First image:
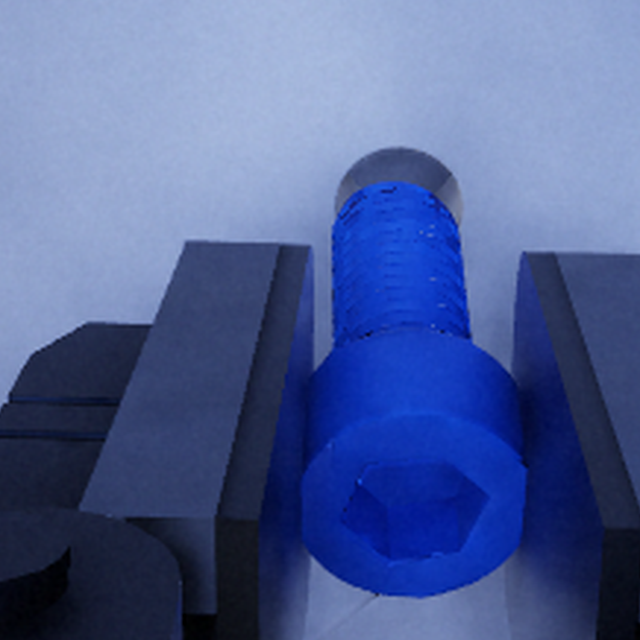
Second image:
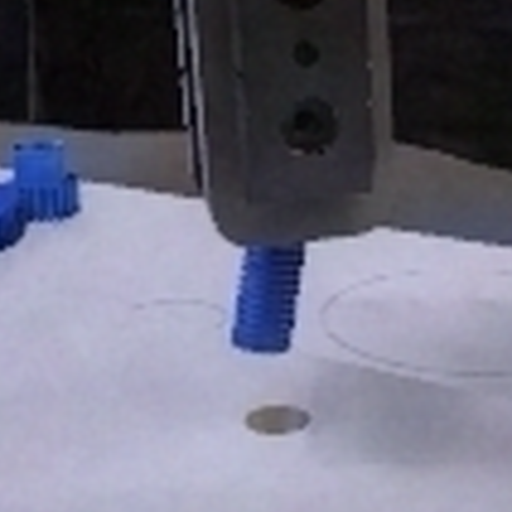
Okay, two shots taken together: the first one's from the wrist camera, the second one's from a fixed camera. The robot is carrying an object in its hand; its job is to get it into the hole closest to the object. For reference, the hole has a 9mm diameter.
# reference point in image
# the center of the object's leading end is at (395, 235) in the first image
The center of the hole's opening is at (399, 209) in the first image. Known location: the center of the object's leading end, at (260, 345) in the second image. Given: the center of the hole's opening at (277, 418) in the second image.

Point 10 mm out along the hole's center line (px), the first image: (398, 258)
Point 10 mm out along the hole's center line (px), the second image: (275, 350)
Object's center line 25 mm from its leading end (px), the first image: (414, 470)
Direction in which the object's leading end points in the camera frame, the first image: [-0.09, -0.58, 0.81]
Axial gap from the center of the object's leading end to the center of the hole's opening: 11.1 mm
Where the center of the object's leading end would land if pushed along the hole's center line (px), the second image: (262, 421)

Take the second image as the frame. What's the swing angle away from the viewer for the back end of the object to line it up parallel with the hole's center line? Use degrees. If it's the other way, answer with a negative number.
-5

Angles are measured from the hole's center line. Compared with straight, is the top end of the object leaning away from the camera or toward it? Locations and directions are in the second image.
Away

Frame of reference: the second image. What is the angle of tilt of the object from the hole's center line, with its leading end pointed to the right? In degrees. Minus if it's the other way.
-10

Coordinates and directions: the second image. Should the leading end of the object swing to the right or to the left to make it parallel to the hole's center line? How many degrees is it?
Right, 10 degrees
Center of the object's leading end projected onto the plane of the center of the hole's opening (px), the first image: (396, 181)
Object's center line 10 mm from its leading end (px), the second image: (271, 271)

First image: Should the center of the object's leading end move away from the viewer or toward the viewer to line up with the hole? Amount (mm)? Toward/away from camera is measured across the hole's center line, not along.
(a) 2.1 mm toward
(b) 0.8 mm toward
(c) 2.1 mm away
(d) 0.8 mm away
c
